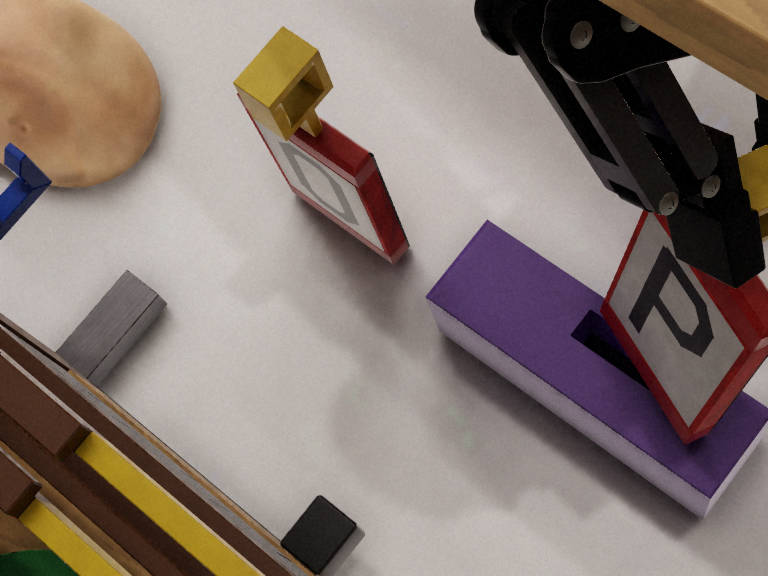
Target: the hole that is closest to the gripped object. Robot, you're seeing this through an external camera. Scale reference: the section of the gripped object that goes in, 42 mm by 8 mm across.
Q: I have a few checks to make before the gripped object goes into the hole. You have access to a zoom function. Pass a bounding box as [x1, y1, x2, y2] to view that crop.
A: [318, 90, 768, 540]
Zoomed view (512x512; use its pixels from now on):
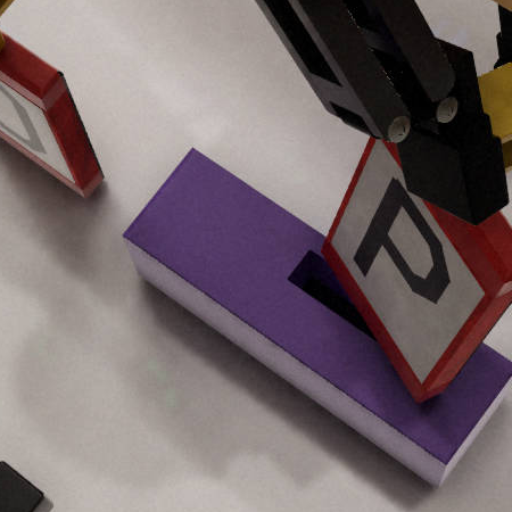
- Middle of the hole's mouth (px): (374, 316)
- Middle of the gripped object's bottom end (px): (381, 320)
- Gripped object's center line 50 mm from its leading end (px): (437, 222)
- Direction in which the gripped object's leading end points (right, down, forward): [-0.04, 0.44, 0.90]
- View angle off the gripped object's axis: 26°
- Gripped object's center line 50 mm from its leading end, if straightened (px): (387, 251)
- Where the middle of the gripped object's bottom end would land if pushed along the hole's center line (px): (381, 323)

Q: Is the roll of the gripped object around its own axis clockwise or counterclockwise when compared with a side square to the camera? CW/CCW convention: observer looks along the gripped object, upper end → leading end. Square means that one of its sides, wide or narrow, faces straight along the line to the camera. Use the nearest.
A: Clockwise

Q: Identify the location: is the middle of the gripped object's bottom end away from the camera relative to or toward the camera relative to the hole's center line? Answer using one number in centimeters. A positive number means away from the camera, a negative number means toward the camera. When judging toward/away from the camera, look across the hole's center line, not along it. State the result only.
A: -0.2

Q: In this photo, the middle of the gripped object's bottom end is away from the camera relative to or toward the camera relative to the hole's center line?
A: Toward

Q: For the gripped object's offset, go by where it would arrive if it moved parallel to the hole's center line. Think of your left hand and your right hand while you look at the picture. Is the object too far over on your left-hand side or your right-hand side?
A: It's too far over on the right-hand side.

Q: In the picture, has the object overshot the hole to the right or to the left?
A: It has overshot to the right.

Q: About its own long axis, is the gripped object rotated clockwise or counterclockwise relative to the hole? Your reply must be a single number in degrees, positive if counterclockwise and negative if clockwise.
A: -24

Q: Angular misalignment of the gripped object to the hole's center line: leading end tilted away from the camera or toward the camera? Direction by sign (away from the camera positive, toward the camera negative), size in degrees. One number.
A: -9

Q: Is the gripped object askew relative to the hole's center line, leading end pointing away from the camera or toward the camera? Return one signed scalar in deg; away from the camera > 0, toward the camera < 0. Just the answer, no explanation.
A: -9

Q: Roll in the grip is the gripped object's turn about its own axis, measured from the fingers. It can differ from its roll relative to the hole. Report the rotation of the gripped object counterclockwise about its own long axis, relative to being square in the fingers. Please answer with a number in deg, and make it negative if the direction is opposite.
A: -8

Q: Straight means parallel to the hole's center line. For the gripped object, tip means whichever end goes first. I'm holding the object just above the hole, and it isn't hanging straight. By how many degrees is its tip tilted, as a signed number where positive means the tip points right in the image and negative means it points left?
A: -10°

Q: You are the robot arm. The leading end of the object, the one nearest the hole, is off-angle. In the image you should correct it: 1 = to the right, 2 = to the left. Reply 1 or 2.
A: 1
